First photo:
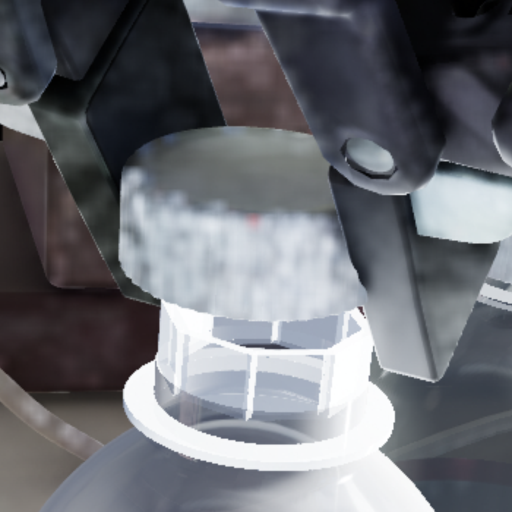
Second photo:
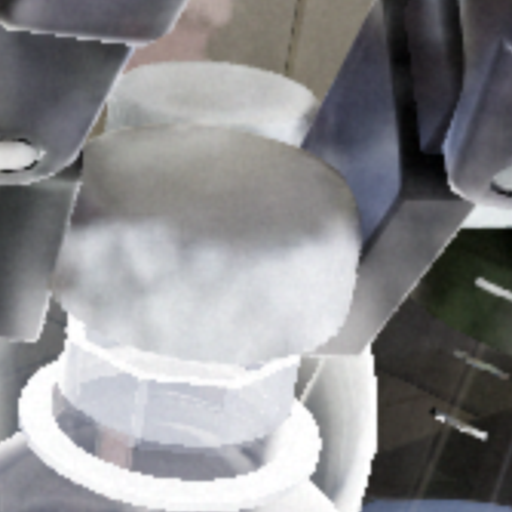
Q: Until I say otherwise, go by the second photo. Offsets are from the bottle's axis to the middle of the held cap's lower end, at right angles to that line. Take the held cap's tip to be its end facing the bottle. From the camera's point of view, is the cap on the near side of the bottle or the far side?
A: The near side.
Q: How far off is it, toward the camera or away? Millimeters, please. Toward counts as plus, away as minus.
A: +3.7 mm
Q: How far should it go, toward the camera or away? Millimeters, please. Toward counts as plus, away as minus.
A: -3.7 mm
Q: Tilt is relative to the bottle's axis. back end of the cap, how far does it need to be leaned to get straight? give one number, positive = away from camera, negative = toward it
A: +3°
